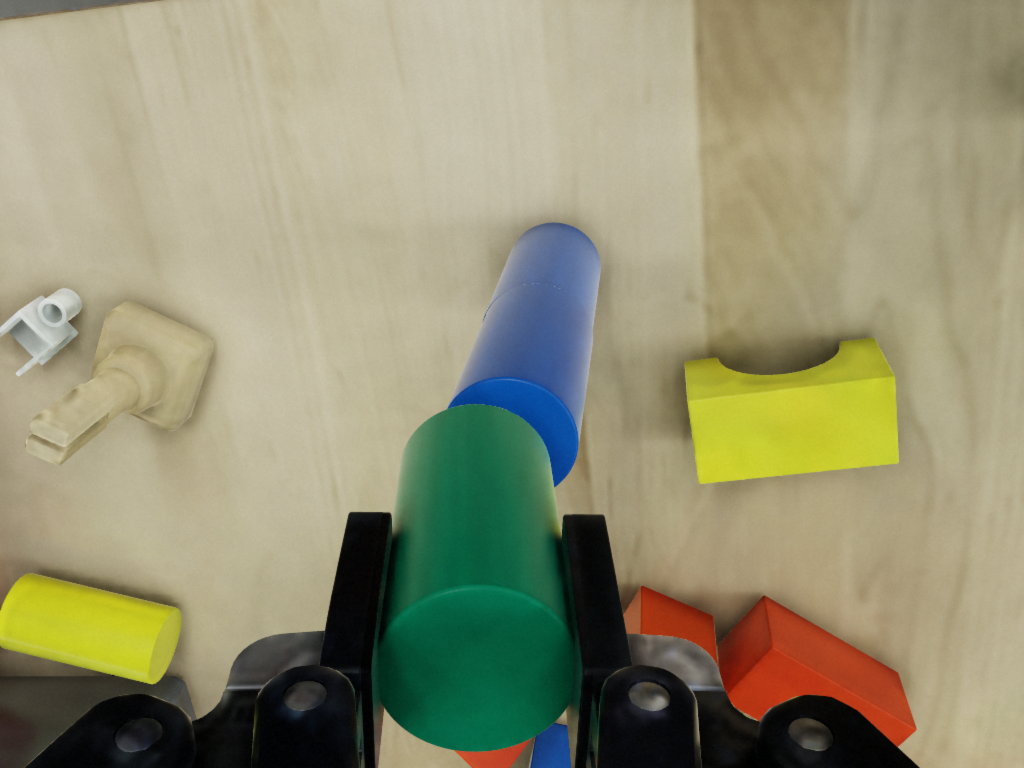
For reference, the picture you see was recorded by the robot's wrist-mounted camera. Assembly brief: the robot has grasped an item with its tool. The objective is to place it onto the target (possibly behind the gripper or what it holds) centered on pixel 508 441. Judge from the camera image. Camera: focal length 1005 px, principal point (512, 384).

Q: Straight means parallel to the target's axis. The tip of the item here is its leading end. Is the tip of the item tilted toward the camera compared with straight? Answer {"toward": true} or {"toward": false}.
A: {"toward": false}
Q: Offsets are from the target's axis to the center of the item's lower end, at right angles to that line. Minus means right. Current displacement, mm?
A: 4.8 mm
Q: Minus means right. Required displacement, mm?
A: -4.8 mm
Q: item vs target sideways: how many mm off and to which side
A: 4.8 mm, left
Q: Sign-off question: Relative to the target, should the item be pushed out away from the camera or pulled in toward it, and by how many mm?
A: Out away from the camera, 1.0 mm
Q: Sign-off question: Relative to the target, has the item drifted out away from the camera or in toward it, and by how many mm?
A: In toward the camera, 1.0 mm
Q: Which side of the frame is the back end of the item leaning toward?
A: Right
